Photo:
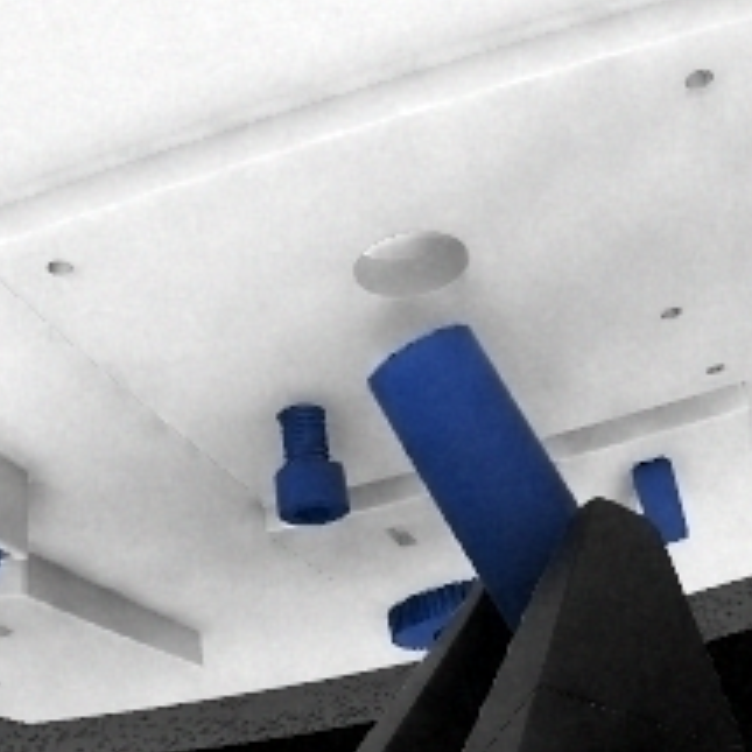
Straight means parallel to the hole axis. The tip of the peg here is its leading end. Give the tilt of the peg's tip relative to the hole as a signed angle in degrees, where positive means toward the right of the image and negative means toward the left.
-19°

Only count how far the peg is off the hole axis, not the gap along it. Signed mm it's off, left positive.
1.3 mm

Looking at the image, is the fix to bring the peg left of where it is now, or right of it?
The fix is to bring it right.

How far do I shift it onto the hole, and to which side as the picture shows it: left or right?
1.3 mm to the right

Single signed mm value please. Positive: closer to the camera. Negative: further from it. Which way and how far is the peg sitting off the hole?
5.9

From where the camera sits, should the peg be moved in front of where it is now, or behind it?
behind

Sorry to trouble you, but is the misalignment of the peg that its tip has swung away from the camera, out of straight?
No

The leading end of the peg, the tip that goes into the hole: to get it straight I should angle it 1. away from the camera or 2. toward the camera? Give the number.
1

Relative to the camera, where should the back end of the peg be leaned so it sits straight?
Toward the camera
